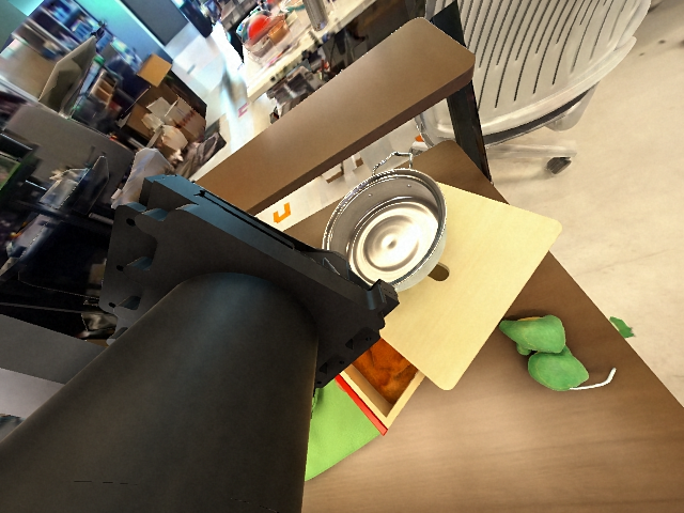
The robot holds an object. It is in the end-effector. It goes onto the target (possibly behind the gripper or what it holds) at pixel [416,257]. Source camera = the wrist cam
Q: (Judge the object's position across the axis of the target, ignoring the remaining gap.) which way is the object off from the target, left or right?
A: left
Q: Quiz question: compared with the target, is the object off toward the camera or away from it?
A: Away from it
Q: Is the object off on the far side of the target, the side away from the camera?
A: Yes
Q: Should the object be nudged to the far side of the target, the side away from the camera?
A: No
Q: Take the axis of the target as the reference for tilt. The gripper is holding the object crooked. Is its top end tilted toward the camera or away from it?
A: away
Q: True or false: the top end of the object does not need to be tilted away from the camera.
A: True
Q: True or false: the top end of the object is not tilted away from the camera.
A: False
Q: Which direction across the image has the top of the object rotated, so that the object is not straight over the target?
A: Left
